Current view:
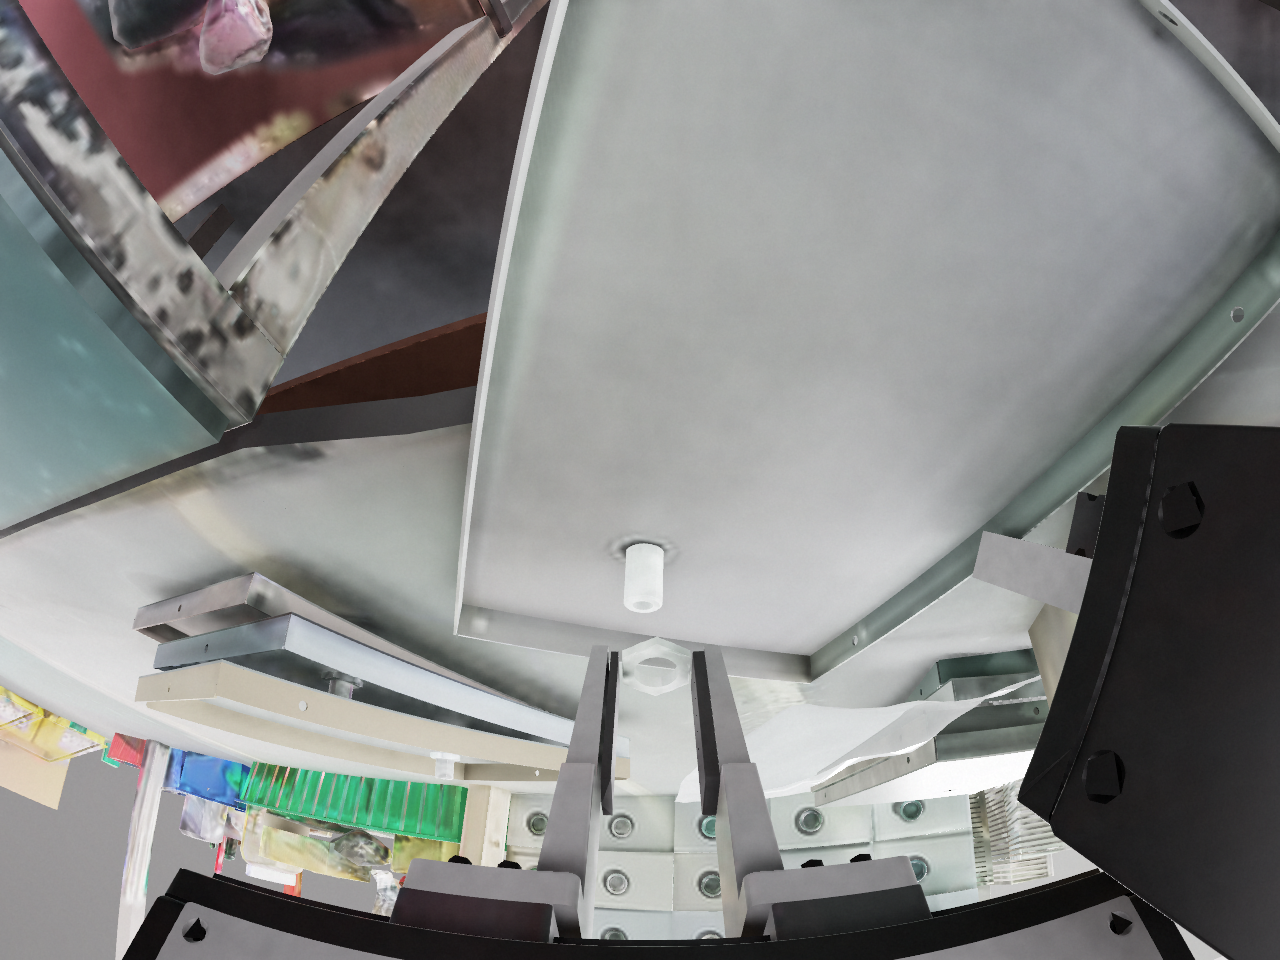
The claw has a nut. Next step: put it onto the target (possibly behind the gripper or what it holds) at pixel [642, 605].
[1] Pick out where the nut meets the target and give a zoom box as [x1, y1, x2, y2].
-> [580, 530, 740, 690]
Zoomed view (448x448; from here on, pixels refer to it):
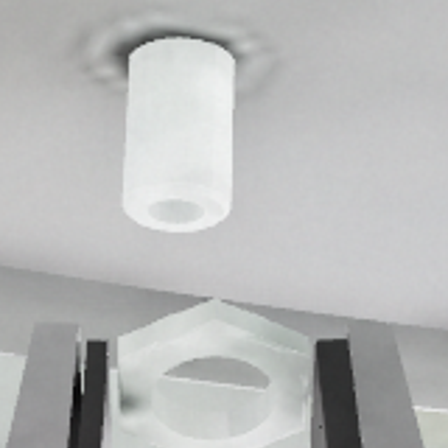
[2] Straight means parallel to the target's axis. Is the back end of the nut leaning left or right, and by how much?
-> Right, 2.2°
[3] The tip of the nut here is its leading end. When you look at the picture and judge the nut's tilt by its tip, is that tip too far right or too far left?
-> The tip is too far left.
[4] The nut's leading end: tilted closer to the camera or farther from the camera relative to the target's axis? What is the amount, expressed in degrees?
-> 23.8 deg farther
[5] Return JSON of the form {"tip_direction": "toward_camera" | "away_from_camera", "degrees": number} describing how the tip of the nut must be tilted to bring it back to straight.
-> {"tip_direction": "toward_camera", "degrees": 23.8}
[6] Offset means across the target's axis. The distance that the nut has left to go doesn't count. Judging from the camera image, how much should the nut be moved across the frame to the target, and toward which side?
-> 4.0 mm toward the left
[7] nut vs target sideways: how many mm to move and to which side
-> 4.0 mm, left
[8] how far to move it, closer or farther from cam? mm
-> farther, 7.5 mm
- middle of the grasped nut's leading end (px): [212, 370]
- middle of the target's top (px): [175, 211]
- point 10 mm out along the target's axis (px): [172, 303]
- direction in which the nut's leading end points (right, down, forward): [0.00, -0.50, 0.87]
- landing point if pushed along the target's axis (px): [217, 180]
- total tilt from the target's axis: 23.9 deg
